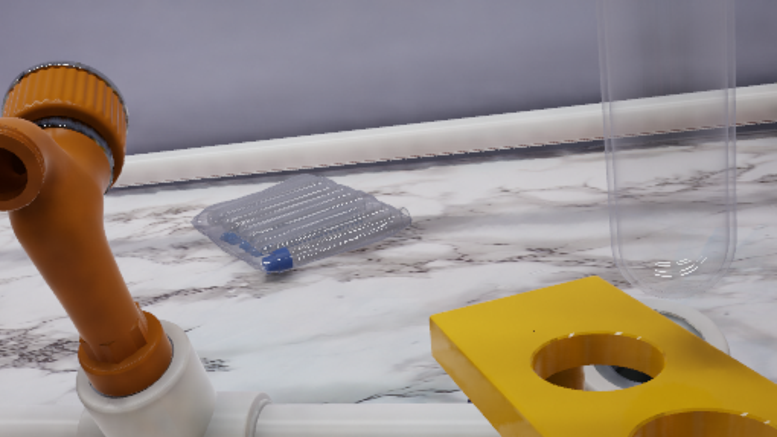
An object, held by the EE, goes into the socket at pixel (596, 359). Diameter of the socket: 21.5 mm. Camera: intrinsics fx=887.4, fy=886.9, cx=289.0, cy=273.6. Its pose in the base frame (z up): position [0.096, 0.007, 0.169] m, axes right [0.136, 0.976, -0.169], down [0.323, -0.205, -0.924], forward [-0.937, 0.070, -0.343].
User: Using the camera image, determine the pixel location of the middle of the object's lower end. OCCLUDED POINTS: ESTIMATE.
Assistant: [674, 293]
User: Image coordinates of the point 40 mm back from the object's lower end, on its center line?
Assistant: [665, 62]
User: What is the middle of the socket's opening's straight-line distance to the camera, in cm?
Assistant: 16.6 cm
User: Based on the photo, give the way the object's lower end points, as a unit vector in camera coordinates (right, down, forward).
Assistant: [0.19, 0.92, 0.36]
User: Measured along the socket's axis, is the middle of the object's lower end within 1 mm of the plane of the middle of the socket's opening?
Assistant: no
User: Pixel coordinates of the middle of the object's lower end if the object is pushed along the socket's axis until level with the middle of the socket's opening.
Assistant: [675, 343]
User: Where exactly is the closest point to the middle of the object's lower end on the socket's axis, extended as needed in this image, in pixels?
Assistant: [593, 310]
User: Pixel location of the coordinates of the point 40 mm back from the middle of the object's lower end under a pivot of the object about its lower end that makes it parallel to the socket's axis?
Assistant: [668, 61]
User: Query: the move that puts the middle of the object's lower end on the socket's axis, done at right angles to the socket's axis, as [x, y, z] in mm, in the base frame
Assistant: [-0.5, -14.4, 0.0]
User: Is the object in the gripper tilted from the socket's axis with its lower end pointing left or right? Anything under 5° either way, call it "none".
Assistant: none
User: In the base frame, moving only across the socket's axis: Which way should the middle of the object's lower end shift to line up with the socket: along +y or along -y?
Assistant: -y
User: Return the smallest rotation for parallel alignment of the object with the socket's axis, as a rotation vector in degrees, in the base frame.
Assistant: [-1, -1, 0]
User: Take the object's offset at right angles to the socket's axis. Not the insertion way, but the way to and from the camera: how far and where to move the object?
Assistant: 6.1 mm closer to the camera
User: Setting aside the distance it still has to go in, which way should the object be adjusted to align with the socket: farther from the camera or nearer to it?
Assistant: Nearer
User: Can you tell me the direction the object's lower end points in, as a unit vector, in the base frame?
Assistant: [-0.01, 0.02, -1.00]
